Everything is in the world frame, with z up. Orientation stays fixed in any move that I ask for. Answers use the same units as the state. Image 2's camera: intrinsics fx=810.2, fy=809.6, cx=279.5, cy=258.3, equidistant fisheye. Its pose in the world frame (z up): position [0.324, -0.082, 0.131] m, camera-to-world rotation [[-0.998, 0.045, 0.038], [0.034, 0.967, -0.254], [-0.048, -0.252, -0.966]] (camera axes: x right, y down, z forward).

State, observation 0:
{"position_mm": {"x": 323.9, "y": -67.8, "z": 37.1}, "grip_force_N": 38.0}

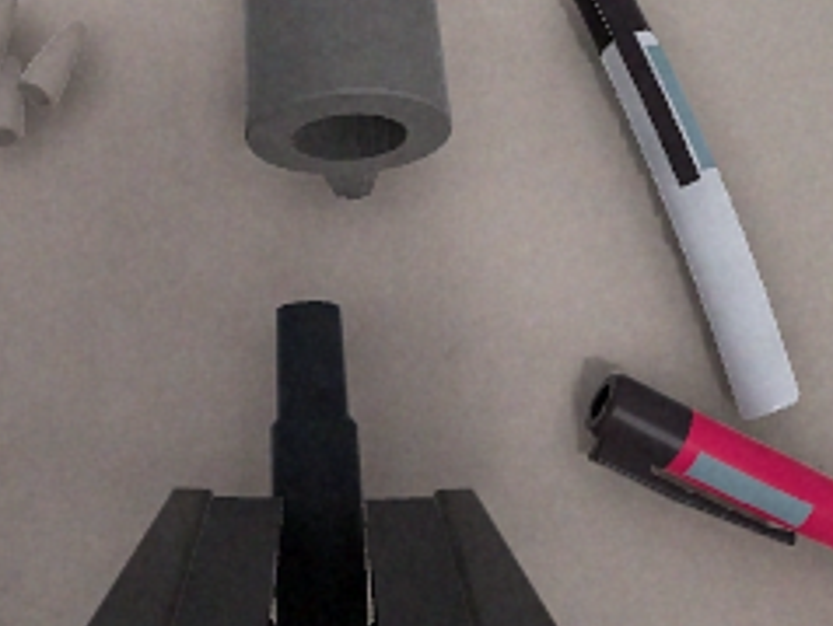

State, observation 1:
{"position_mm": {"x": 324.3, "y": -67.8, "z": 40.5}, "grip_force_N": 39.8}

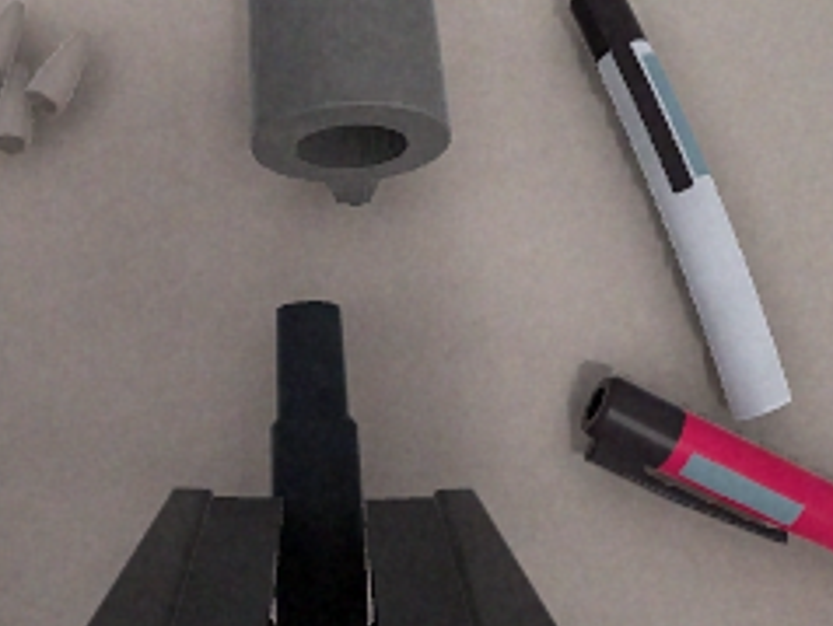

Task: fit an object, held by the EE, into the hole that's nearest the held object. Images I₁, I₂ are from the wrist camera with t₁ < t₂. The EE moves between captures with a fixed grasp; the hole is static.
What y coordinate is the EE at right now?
-67.8 mm
